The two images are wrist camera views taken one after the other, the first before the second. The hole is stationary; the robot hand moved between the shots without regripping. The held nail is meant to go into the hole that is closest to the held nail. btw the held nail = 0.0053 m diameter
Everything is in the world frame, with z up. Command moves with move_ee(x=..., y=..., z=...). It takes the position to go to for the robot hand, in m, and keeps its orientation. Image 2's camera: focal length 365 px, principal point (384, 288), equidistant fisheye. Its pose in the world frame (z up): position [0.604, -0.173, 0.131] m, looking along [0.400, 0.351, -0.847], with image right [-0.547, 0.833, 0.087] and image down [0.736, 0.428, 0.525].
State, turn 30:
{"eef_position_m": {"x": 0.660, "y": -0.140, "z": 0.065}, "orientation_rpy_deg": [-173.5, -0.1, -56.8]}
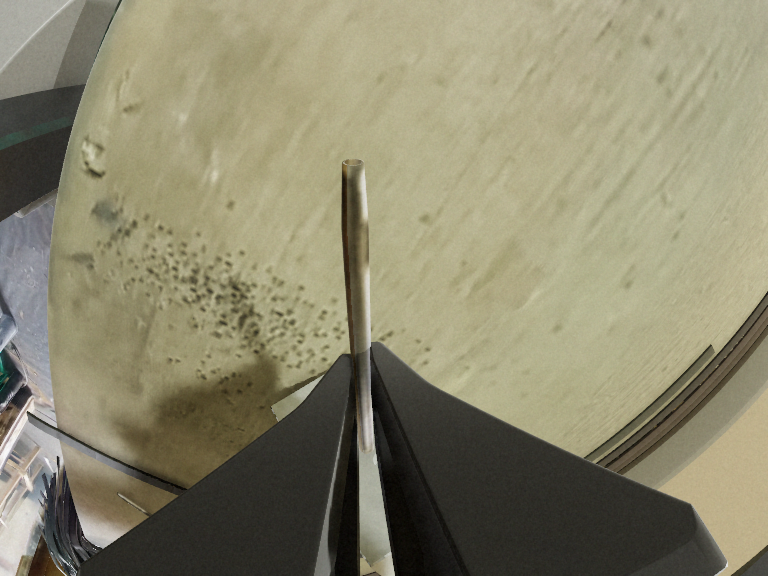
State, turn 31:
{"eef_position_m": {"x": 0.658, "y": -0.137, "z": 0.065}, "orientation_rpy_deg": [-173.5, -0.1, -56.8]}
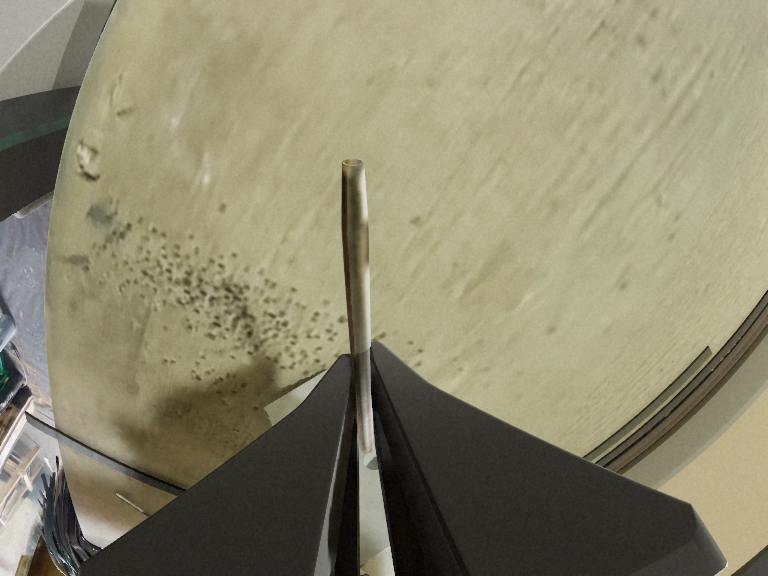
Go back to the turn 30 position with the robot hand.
move_ee(x=0.660, y=-0.140, z=0.065)
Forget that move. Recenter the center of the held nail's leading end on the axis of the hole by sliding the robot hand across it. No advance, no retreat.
move_ee(x=0.658, y=-0.137, z=0.062)
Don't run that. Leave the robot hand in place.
move_ee(x=0.658, y=-0.137, z=0.065)
